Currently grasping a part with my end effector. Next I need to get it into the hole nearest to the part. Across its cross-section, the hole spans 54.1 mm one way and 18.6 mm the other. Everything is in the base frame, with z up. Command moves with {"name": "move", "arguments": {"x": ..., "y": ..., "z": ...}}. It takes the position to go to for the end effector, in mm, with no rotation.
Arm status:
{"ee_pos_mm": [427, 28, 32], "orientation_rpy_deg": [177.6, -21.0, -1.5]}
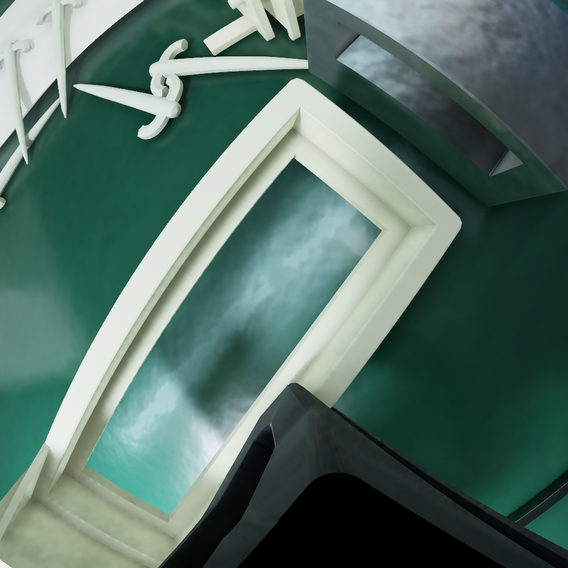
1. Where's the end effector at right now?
[427, 28, 32]

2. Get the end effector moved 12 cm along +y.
{"name": "move", "arguments": {"x": 427, "y": 148, "z": 32}}
